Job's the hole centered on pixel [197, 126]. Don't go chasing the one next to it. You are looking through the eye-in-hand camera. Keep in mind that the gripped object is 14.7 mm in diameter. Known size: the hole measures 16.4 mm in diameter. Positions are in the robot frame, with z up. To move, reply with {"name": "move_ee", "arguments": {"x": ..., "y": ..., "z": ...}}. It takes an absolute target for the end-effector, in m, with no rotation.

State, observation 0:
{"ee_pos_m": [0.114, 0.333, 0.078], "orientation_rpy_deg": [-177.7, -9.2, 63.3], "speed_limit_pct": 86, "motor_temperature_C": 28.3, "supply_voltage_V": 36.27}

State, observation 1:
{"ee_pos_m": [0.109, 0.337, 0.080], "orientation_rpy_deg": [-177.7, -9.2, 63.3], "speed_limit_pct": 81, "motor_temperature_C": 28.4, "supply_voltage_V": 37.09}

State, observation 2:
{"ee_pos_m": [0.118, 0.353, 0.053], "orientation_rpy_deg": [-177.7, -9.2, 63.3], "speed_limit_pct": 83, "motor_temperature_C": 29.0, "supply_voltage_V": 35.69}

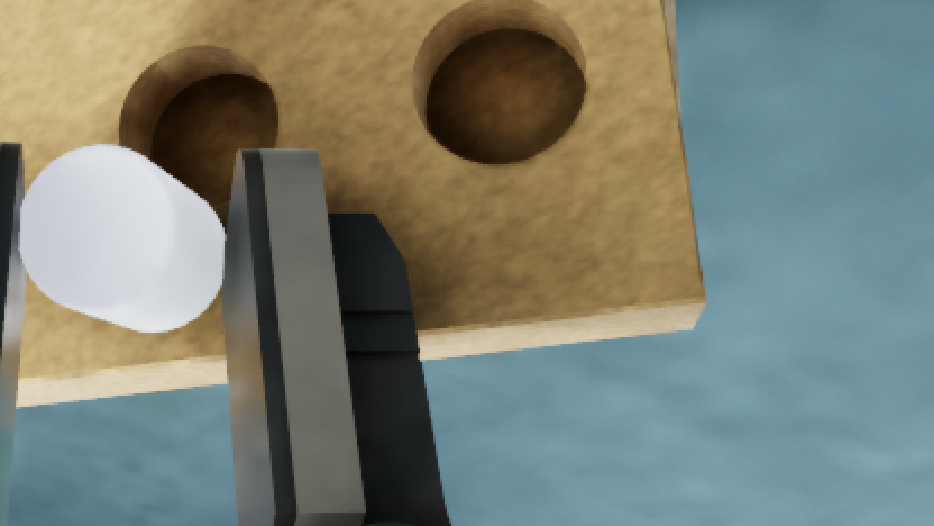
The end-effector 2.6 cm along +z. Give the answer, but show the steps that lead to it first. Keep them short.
Now at [0.118, 0.353, 0.053]
Move by [0.000, 0.000, 0.026]
x: 0.118 + 0.000 = 0.118
y: 0.353 + 0.000 = 0.353
z: 0.053 + 0.026 = 0.079
Answer: {"name": "move_ee", "arguments": {"x": 0.118, "y": 0.353, "z": 0.079}}
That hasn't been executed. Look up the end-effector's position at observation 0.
[0.114, 0.333, 0.078]
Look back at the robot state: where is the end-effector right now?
[0.118, 0.353, 0.053]
